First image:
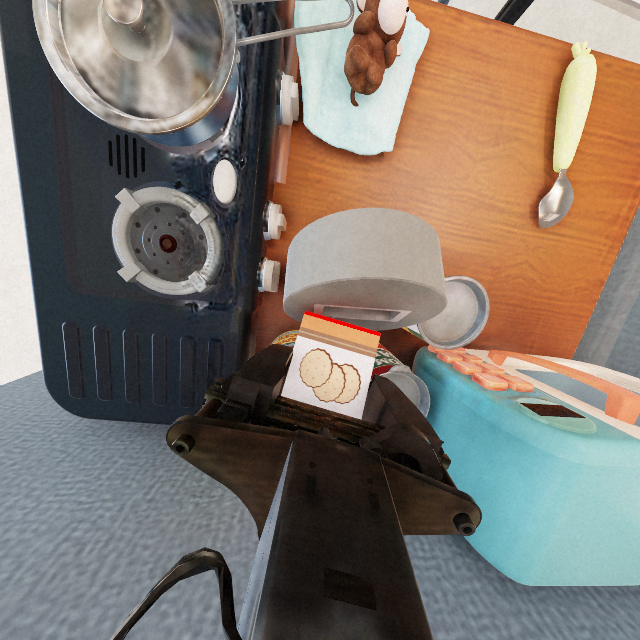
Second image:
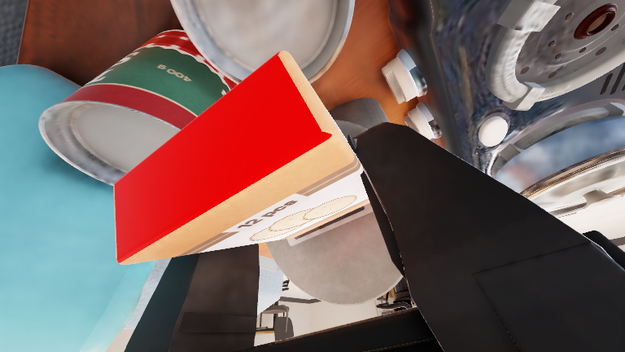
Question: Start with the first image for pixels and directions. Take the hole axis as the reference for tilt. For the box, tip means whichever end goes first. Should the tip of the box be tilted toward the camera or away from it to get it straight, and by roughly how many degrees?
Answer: Away from the camera, 2°

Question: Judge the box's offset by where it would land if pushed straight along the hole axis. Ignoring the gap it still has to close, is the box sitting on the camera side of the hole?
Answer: Yes

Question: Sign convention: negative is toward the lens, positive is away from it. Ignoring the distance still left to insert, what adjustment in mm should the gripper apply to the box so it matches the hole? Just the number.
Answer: 2

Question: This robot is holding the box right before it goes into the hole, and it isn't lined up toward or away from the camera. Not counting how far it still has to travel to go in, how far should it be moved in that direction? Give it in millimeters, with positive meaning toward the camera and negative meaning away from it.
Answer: -2 mm

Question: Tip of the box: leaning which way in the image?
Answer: Right

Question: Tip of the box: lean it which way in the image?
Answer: Left

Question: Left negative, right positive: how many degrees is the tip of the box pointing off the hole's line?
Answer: 14°

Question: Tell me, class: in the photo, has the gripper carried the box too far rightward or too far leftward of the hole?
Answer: It has carried it too far leftward.

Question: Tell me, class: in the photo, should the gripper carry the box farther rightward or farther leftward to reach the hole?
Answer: It should carry it farther rightward.
